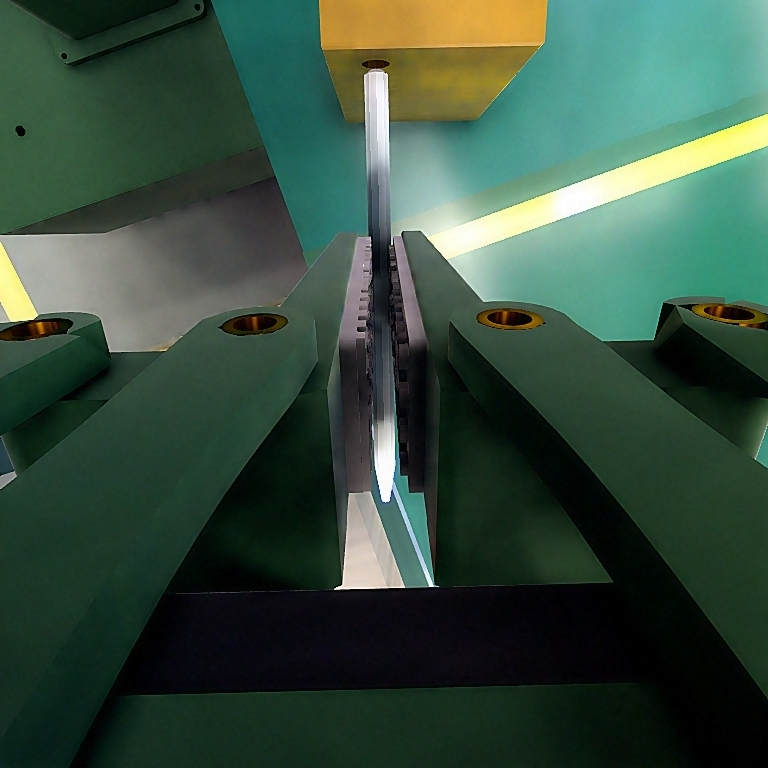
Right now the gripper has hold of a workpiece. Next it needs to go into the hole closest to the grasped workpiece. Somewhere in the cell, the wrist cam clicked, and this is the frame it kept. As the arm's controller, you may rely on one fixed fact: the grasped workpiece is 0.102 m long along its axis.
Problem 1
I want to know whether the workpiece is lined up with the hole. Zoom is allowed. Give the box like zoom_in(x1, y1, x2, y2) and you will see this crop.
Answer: zoom_in(250, 0, 460, 210)
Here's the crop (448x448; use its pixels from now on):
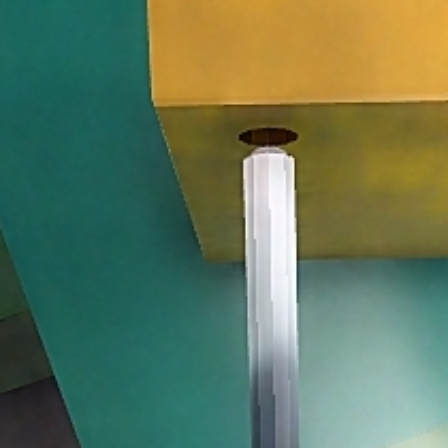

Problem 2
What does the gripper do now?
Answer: Tilt the workpiece's back end 5.4° further from the camera, pivoting on its leading end. Shift the workpiece 4.2 mm further from the camera. Then guide it straight in.

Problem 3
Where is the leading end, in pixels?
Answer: (268, 152)

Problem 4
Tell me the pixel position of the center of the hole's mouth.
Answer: (268, 137)

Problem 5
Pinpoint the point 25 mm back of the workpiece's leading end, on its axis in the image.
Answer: (274, 405)

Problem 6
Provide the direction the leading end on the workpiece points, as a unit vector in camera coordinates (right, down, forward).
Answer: [-0.02, -0.98, -0.20]

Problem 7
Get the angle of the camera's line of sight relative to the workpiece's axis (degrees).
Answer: 70.0°

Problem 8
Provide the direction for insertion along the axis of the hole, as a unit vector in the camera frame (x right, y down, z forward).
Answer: [-0.02, -0.96, -0.29]

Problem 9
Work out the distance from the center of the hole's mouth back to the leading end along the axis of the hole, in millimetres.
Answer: 2.6 mm

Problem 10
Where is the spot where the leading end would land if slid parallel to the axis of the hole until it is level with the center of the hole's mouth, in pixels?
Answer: (268, 124)

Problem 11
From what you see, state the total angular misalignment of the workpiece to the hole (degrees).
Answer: 5.4°
